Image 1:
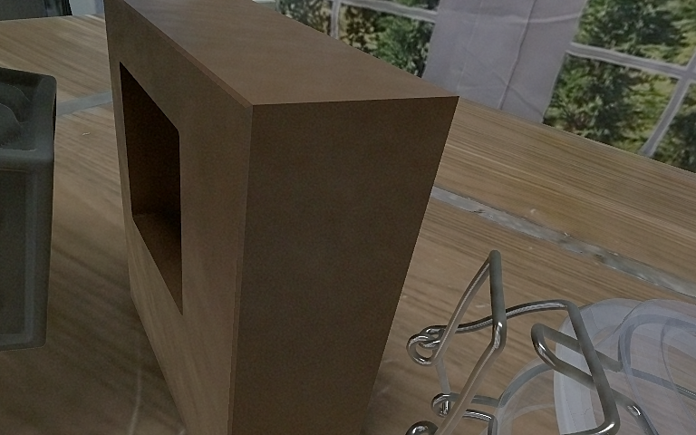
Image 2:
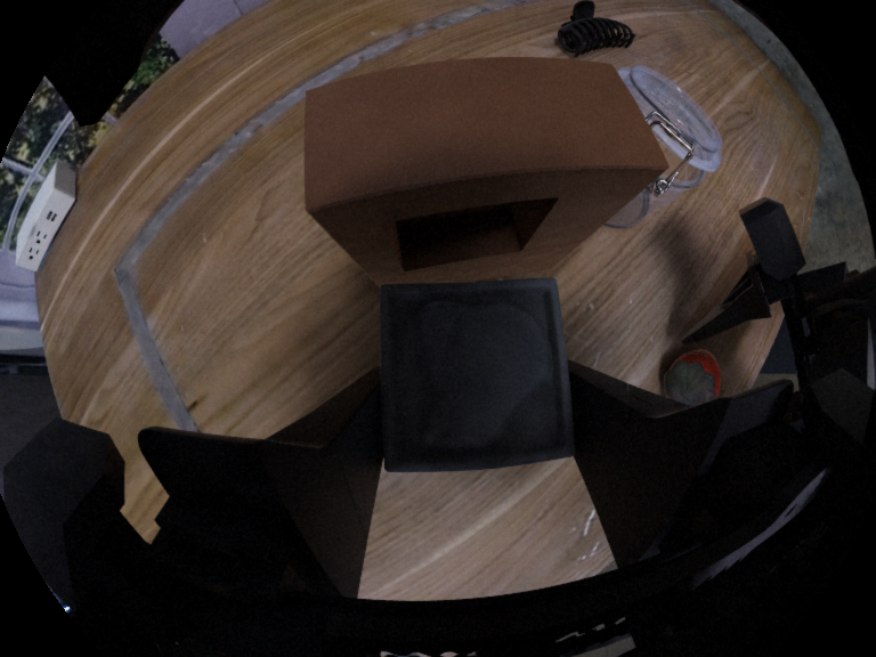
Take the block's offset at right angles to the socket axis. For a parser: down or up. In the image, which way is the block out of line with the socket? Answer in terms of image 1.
down
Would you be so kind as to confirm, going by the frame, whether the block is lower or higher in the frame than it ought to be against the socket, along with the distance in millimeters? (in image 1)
Lower, 2 mm
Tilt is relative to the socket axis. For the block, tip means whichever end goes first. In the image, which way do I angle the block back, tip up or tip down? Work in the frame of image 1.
Tip up
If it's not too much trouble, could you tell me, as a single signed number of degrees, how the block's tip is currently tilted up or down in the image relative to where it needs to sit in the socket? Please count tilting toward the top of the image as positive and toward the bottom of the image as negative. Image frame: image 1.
-12°
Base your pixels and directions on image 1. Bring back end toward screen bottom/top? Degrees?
Toward screen bottom, 12°
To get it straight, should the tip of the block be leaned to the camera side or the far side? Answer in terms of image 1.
Lean it 2° to the far side.
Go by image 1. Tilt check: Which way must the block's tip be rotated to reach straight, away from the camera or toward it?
The tip must be rotated 2° away from the camera.
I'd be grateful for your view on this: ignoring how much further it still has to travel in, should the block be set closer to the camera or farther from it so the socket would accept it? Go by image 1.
closer
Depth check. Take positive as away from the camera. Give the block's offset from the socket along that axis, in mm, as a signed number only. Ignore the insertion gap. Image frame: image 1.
+7
